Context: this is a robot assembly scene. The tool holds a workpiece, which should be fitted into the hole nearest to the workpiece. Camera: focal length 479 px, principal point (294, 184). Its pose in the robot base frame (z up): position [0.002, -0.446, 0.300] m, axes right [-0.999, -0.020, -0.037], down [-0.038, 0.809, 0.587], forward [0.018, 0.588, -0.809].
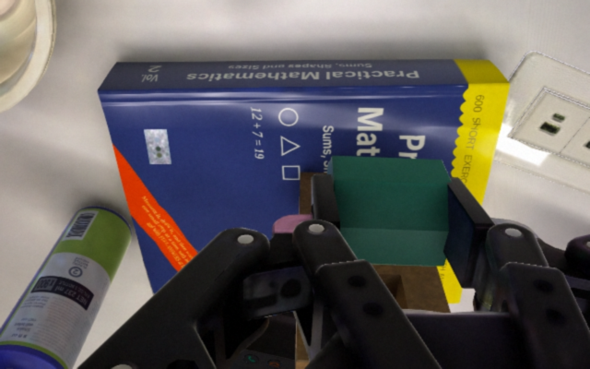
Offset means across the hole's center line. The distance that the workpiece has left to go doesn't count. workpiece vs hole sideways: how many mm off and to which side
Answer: 1.9 mm, right
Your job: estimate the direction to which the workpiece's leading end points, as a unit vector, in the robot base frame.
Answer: [0.02, 1.00, 0.02]
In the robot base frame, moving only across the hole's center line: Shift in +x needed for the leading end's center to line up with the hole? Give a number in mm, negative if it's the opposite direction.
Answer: 0.0
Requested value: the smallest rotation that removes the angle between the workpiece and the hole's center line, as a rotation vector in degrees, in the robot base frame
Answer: [-1, 0, 1]
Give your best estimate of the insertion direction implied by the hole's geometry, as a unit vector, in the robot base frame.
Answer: [0.00, 1.00, 0.00]
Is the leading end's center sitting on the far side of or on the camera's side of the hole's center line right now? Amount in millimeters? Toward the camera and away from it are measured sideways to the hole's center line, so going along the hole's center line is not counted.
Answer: camera's side, 9.4 mm
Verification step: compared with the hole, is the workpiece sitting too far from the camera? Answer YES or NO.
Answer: NO
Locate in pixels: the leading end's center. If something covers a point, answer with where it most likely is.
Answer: (375, 250)
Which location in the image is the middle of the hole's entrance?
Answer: (361, 305)
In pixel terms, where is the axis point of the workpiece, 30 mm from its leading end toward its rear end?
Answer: (387, 187)
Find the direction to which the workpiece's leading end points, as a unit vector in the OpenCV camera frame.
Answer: [-0.04, 0.82, 0.57]
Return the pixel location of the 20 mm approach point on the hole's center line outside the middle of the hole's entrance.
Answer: (366, 274)
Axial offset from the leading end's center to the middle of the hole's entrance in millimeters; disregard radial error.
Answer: 43.9 mm
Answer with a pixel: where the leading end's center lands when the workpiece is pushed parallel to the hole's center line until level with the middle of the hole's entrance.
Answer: (363, 322)
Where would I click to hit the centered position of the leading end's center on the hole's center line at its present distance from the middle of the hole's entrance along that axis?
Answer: (373, 233)
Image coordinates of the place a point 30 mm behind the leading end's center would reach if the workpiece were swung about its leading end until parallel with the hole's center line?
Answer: (386, 188)
